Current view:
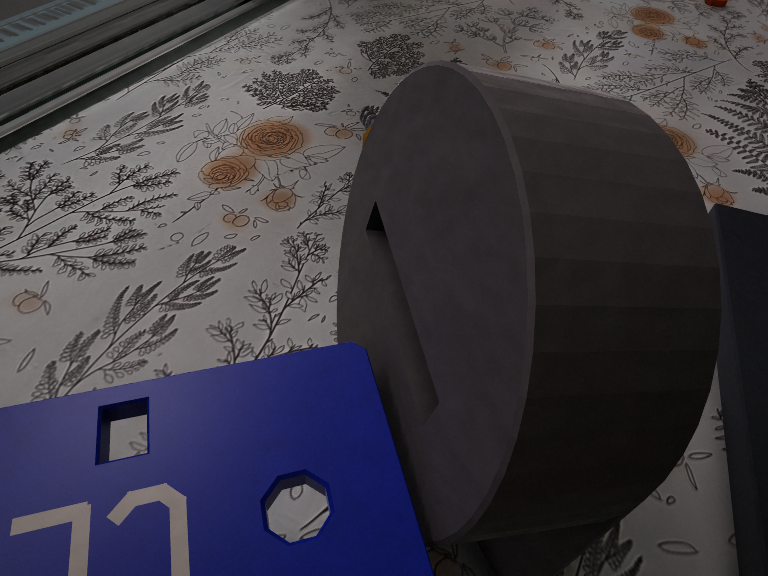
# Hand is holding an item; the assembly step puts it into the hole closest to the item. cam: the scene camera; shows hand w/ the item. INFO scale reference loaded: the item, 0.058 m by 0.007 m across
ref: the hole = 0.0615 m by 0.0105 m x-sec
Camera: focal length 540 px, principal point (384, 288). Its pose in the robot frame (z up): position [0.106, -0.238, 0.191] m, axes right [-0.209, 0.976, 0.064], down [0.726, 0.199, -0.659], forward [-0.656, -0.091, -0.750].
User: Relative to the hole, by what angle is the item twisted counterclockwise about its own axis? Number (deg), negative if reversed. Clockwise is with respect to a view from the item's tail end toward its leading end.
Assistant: -1
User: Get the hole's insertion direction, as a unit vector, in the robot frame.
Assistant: [-0.40, 0.89, -0.22]
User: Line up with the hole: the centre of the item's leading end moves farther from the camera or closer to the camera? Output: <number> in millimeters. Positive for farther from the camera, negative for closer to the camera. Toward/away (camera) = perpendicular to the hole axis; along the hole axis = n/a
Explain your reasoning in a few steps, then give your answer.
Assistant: Leading end at (395, 457), hole at (395, 300)
Gap along the axis ≈ 3.7 mm
Pushed straight in, it lands at (411, 456)
Its miss has a component of 10.5 px closer to the camera
Scale that way ≈ 1.68 px/mm
Offset = 10.5 / 1.68 = 6.2 mm
Answer: 6.2
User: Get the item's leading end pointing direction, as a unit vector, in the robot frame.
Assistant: [-0.47, 0.88, 0.00]
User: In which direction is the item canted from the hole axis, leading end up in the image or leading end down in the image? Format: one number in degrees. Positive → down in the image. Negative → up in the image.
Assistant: -10
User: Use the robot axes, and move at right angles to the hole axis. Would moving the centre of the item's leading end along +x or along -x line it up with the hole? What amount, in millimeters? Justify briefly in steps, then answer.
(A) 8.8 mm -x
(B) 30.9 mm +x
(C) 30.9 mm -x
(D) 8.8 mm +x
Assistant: Move down in the image ≈ -34.9 mm, along [0.81, 0.24, -0.53]
Move farther from the camera ≈ 6.2 mm, along [-0.42, -0.39, -0.82]
x: -34.9 × 0.81 + 6.2 × -0.42 = -30.9 mm
Answer: C
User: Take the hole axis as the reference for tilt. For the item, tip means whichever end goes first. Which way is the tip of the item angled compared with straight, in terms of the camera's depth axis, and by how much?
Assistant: Toward the camera, 9°
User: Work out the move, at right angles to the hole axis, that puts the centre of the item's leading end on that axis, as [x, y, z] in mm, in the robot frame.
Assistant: [-31.0, -10.8, 13.3]
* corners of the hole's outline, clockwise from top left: (375, 200), (439, 402), (421, 428), (365, 229)
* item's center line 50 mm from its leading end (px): (148, 517)
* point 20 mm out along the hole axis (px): (313, 298)
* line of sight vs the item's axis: 79°
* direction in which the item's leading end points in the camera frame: [0.96, -0.16, 0.22]
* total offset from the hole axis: 35.4 mm
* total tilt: 13°
